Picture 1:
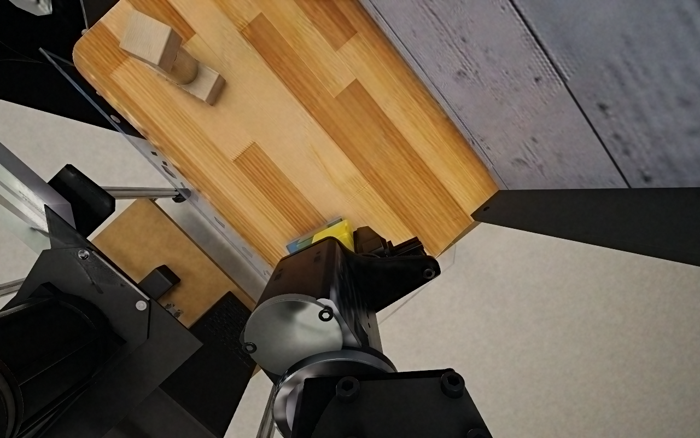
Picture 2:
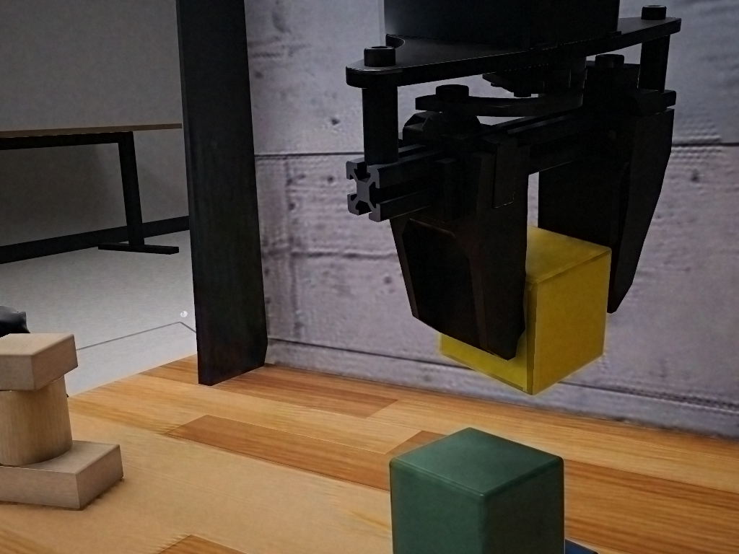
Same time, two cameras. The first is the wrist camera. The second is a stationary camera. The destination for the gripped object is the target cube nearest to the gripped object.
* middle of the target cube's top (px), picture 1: [318, 253]
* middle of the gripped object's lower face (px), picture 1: [339, 243]
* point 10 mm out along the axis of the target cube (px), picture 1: [318, 256]
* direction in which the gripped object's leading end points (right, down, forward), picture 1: [-0.02, -0.31, 0.95]
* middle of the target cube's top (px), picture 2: [475, 456]
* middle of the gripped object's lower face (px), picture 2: [520, 355]
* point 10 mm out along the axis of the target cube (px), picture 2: [474, 416]
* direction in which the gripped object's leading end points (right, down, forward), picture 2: [0.04, 0.92, 0.39]
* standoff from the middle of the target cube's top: 19 mm
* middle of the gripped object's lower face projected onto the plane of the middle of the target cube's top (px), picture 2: [521, 428]
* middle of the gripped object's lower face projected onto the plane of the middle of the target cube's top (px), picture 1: [339, 238]

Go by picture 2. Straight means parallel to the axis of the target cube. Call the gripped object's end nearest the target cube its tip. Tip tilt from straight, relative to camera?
12° away from the camera.

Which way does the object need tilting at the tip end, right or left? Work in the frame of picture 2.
Right

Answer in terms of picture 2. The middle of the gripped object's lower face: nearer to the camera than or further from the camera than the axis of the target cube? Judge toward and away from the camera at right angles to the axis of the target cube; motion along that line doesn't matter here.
further

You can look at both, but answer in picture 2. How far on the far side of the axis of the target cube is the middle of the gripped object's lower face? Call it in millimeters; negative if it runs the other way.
18

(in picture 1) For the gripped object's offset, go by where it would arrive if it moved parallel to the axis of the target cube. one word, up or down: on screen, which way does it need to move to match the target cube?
down
